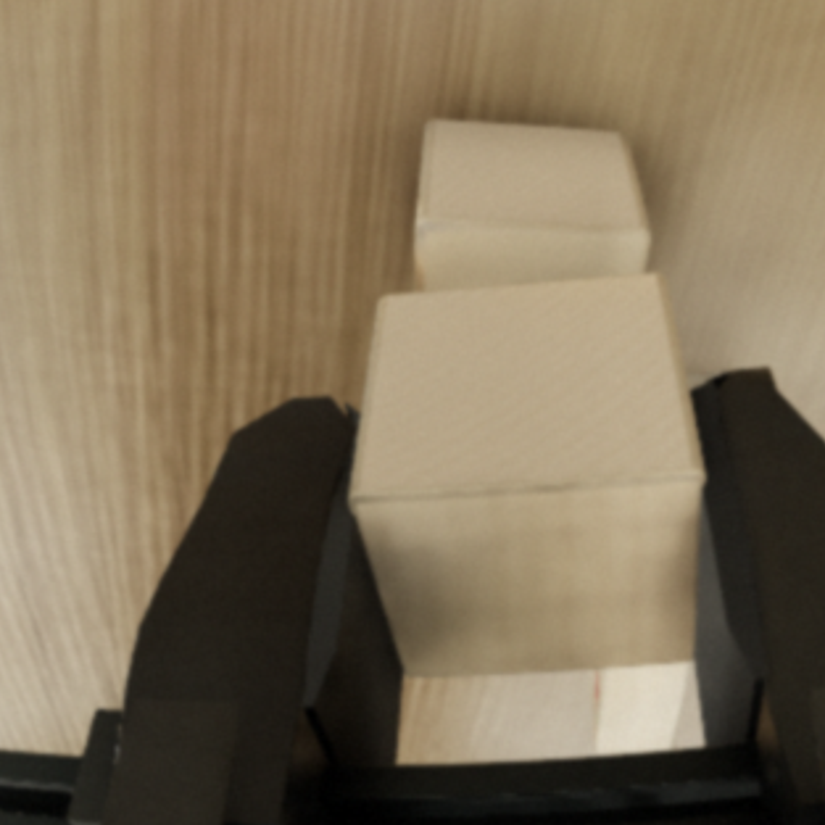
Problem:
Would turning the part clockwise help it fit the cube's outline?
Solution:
Yes.
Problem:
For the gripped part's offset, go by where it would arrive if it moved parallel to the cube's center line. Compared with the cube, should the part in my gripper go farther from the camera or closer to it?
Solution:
It should go farther from the camera.
